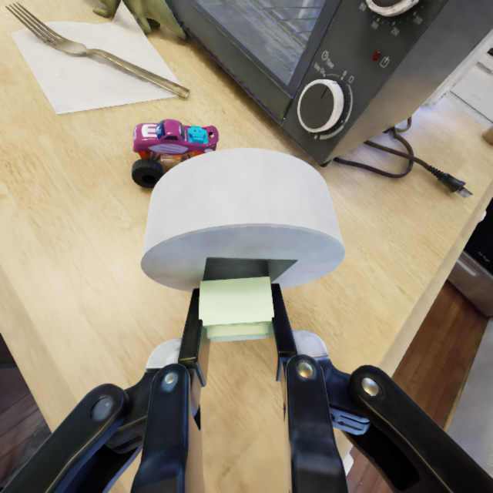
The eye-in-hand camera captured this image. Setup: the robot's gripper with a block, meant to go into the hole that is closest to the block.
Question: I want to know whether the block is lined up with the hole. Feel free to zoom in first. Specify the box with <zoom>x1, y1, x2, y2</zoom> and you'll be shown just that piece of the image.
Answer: <zoom>150, 180, 360, 390</zoom>
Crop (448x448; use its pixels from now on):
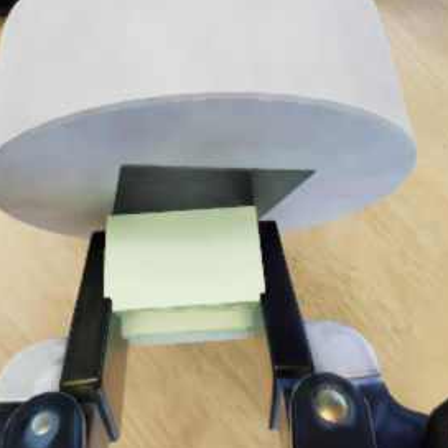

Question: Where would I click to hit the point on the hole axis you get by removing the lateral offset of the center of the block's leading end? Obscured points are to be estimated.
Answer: (202, 213)

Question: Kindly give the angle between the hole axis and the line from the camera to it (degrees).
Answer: 72°

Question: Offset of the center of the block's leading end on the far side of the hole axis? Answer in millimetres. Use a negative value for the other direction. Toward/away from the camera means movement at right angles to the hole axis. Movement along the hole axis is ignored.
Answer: 14.9

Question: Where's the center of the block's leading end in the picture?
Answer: (185, 231)

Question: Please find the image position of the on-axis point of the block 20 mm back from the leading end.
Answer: (189, 319)

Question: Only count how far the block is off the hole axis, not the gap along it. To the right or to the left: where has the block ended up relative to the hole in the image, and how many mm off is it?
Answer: To the left, 4.1 mm

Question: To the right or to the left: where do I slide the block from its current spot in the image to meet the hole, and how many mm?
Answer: To the right, 4.1 mm

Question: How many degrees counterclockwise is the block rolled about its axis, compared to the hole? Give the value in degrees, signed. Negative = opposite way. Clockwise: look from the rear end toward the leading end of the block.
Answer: 14

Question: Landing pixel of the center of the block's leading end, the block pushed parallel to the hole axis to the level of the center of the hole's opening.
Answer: (185, 219)

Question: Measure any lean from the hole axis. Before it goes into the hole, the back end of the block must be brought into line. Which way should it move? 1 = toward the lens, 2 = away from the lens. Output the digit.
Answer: 2

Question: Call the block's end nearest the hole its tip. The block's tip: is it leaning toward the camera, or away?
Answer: away

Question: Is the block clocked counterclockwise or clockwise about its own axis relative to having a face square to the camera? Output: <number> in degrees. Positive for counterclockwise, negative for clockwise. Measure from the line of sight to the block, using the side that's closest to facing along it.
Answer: 3

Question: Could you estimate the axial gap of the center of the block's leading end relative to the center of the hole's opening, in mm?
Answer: 3.0 mm

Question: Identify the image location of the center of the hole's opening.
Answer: (202, 199)

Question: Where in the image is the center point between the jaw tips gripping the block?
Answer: (186, 252)
